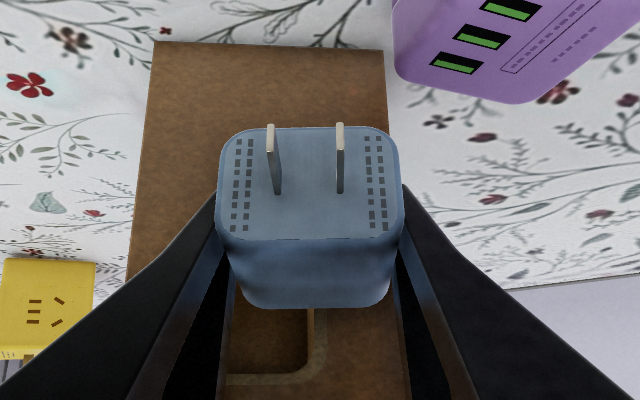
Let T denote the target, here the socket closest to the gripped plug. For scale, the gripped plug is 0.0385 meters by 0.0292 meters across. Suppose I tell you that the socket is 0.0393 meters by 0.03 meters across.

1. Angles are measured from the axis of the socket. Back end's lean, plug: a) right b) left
b

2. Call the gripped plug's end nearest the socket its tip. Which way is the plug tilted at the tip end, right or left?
Right

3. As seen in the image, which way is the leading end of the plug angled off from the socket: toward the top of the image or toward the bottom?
bottom

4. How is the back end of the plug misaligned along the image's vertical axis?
Tilted up

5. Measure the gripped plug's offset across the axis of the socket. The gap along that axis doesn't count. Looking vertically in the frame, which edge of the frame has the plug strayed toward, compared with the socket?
The top edge

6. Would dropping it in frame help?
Yes

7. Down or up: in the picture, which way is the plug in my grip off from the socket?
up

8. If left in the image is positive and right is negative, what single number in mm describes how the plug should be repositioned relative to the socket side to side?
+19.3 mm
